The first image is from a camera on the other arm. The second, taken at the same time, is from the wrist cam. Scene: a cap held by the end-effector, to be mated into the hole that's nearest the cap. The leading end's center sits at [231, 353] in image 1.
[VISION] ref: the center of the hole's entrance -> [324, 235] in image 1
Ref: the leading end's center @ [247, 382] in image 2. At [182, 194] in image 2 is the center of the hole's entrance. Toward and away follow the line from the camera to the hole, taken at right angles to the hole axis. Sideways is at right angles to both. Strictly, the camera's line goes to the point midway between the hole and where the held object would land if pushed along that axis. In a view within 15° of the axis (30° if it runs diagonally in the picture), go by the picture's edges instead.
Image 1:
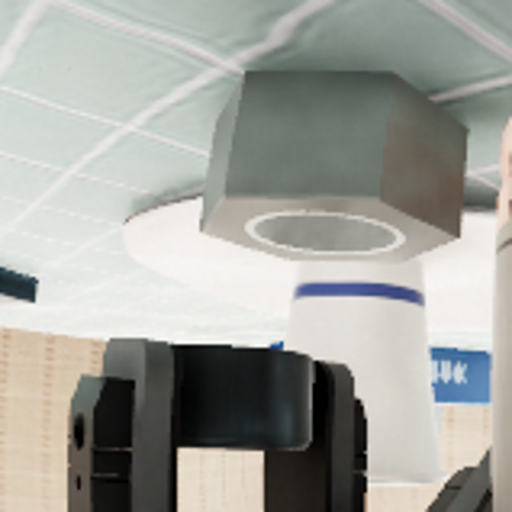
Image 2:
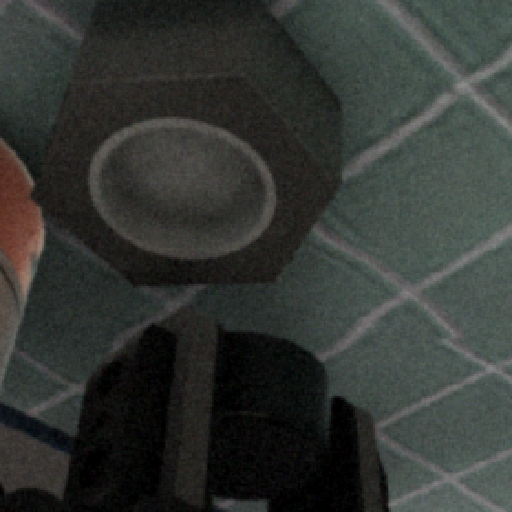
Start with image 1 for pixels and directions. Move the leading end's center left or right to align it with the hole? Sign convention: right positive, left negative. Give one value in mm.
+17
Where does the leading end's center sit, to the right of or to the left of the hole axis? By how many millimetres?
17 mm left
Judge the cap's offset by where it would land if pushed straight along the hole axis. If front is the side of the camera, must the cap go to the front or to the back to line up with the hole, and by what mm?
To the back, 18 mm.
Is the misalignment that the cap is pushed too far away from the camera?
No
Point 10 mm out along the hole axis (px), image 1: [321, 281]
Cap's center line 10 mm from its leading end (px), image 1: [230, 410]
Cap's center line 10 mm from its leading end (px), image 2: [243, 429]
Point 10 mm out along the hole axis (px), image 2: [176, 231]
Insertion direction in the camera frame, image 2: [0.04, -0.74, 0.67]
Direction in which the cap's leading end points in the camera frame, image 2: [0.05, -0.74, 0.67]
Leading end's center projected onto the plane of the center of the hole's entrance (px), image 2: [256, 273]
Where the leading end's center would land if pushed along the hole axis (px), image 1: [245, 203]
